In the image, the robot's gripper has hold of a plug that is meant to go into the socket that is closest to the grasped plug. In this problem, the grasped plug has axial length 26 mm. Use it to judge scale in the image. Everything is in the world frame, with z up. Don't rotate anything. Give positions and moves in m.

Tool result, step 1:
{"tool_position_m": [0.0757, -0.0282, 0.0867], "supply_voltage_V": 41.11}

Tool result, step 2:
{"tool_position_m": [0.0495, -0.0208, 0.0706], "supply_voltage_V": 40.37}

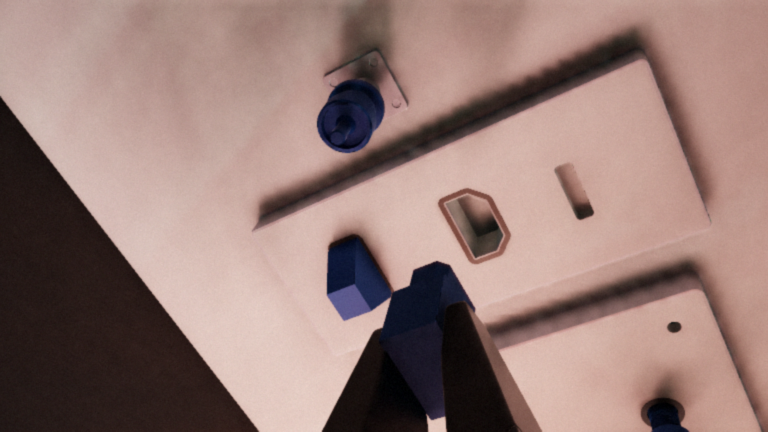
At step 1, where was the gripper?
[0.0757, -0.0282, 0.0867]
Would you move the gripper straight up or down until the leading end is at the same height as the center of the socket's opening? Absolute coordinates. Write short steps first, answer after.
Now at [0.0495, -0.0208, 0.0706]
Move by [0.0000, 0.0000, -0.0388]
x: 0.0495 + 0.0000 = 0.0495
y: -0.0208 + 0.0000 = -0.0208
z: 0.0706 - 0.0388 = 0.0318
Answer: [0.0495, -0.0208, 0.0318]
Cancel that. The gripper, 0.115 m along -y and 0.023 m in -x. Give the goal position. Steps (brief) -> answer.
Now at [0.0495, -0.0208, 0.0706]
Move by [-0.0230, -0.1150, 0.0000]
x: 0.0495 - 0.0230 = 0.0265
y: -0.0208 - 0.1150 = -0.1358
z: 0.0706 + 0.0000 = 0.0706
Answer: [0.0265, -0.1358, 0.0706]
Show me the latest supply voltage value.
40.37 V
